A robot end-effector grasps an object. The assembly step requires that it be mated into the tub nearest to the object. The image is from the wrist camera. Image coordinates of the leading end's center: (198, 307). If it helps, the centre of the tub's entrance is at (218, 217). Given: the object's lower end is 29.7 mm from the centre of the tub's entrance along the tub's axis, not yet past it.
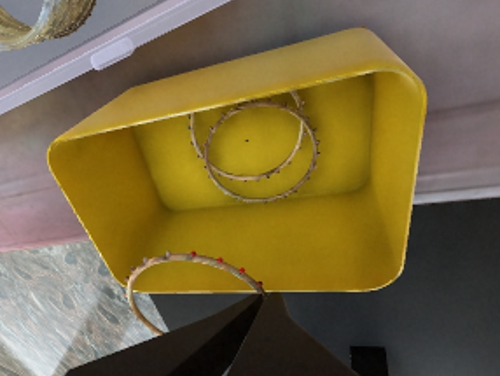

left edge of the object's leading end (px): (125, 283)
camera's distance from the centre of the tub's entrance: 13.9 cm
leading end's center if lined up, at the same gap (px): (200, 270)
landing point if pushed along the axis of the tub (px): (215, 254)
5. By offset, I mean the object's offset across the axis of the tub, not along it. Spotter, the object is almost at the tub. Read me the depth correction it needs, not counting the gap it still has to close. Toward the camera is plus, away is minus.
+19.2 mm
